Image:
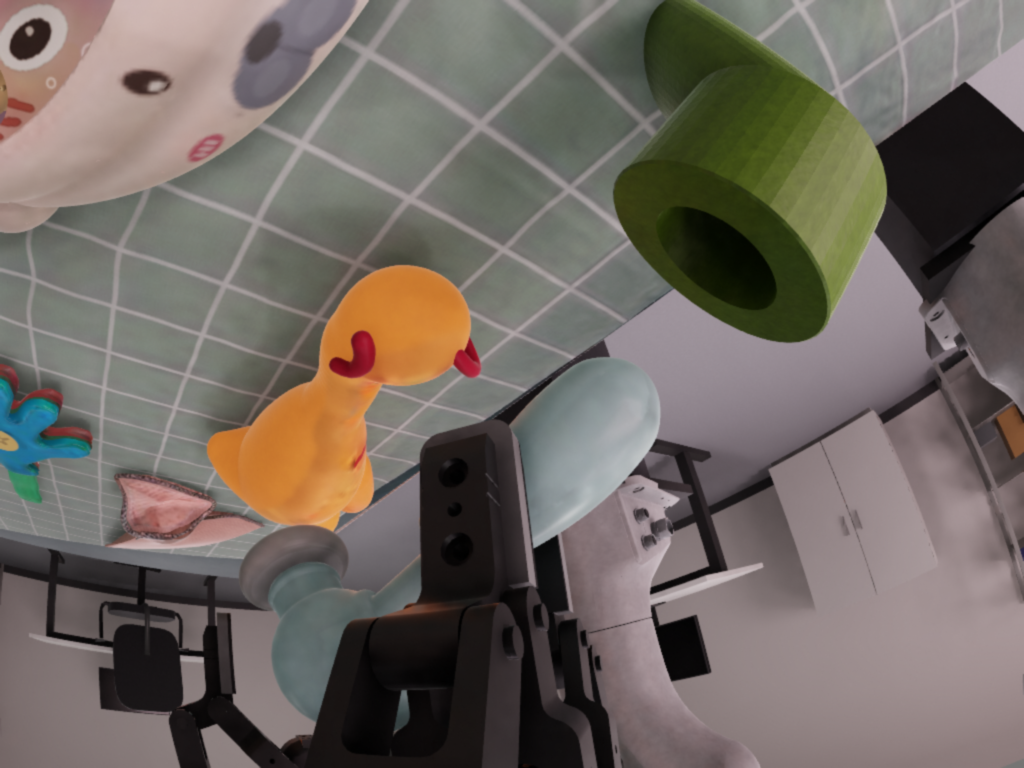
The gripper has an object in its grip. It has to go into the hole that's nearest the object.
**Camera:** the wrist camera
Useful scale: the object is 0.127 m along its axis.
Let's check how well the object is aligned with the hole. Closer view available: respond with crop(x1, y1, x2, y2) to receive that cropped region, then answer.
crop(220, 80, 850, 710)
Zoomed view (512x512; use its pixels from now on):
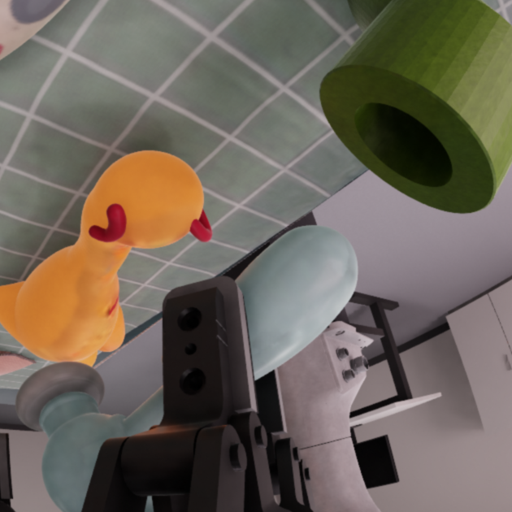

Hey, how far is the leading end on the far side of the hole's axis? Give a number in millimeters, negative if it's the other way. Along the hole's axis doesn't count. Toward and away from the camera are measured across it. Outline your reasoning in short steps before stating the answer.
Leading end at [343, 240], hole at [402, 147]
Gap along the axis ≈ 29.5 mm
Pushed straight in, it lands at [392, 173]
Its miss has a component of 26.6 px away from the camera
Scale that way ≈ 1.33 px/mm
Offset = 26.6 / 1.33 = 20.0 mm
So: +20.0

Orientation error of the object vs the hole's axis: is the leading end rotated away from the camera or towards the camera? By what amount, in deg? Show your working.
If it were straight, the object would be seen about 78° from end-on
It's seen about 67° from end-on
Its rear end leans 78 - 67 = 11° towards the camera, so its leading end points away from the camera
So: 11° away

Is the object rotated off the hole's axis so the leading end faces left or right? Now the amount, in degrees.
7° right

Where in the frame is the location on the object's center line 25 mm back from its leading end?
[290, 293]

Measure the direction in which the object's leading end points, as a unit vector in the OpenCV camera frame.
[0.72, -0.66, 0.19]
